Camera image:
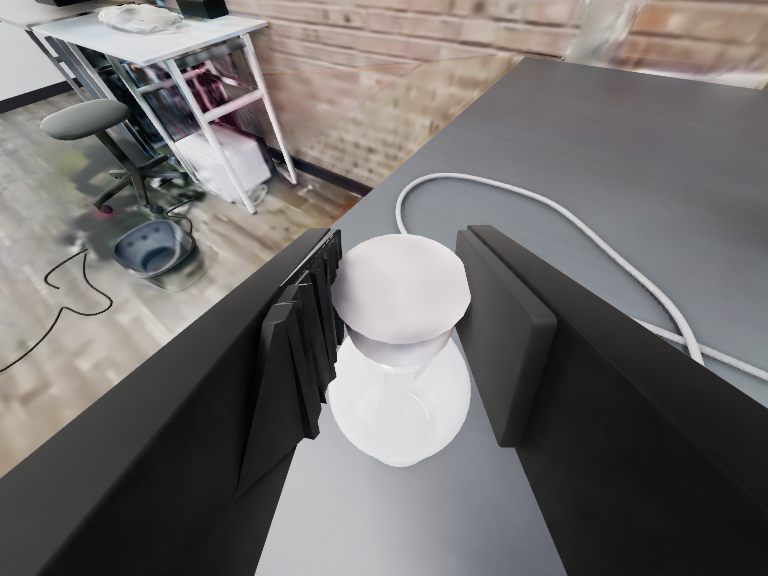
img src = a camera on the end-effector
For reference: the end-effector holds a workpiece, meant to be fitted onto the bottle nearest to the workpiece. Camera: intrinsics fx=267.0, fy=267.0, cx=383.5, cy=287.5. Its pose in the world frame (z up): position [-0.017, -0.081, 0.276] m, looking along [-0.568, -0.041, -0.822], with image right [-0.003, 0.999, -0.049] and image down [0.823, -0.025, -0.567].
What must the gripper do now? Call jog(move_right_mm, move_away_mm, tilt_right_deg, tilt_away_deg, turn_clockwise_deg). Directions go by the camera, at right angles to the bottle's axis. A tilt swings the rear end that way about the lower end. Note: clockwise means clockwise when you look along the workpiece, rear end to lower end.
jog(-0.4, 0.4, -1, -4, 0)

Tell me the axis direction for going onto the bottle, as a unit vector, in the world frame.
[0.00, 0.00, -1.00]

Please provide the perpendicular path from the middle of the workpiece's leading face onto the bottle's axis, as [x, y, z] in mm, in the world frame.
[-0.4, -0.4, 0.0]

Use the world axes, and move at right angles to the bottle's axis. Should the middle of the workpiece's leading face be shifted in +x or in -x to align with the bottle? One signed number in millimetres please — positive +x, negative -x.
-0.4
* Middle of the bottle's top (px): [397, 336]
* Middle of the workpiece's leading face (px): [399, 315]
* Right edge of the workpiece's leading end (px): [453, 316]
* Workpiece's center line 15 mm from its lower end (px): [399, 283]
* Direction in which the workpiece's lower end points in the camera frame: [0.03, 0.62, 0.79]
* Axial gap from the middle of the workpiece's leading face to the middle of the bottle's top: 15.5 mm
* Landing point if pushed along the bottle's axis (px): [399, 337]
